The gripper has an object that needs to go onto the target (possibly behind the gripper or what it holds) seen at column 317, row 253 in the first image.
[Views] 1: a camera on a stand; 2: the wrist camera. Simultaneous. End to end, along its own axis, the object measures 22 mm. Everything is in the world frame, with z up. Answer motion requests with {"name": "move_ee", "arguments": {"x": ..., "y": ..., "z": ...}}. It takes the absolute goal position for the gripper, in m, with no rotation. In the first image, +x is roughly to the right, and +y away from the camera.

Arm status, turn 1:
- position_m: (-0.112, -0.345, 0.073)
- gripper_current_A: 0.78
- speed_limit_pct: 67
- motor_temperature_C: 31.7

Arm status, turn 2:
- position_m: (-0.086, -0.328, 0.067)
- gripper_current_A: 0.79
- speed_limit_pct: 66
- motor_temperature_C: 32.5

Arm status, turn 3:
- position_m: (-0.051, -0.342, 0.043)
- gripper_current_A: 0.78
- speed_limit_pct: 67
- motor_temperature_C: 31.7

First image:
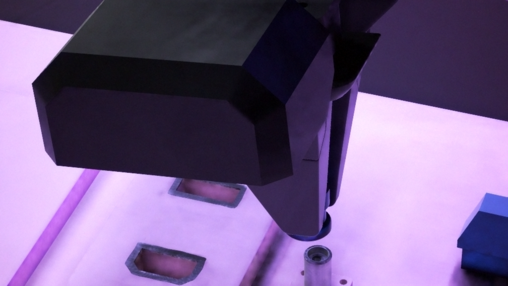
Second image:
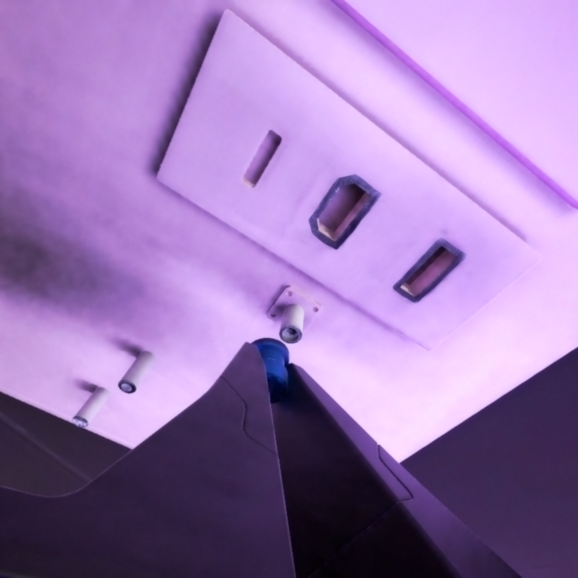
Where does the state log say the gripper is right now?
(-0.051, -0.342, 0.043)

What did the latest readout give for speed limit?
67%

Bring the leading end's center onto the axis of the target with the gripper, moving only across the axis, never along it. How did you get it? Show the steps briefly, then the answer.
Now at (-0.051, -0.342, 0.043)
Move by (0.003, 0.007, 0.000)
x: -0.051 + 0.003 = -0.048
y: -0.342 + 0.007 = -0.335
z: 0.043 + 0.000 = 0.043
Answer: {"name": "move_ee", "arguments": {"x": -0.048, "y": -0.335, "z": 0.043}}
